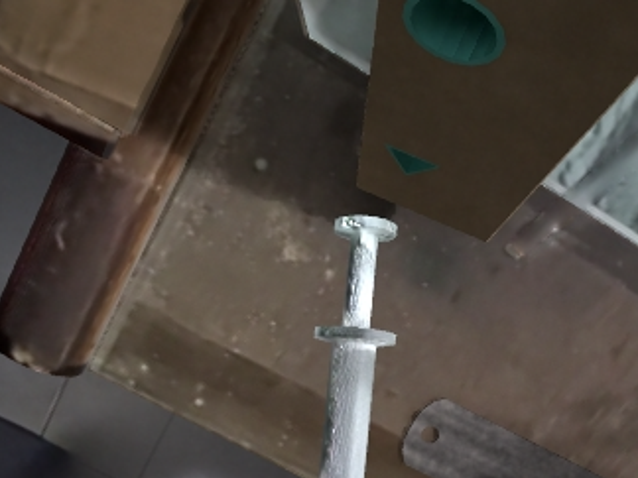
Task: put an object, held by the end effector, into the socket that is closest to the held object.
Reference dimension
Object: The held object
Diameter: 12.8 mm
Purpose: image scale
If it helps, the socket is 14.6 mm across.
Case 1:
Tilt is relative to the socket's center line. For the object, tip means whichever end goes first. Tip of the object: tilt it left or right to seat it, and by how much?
Right by 18°
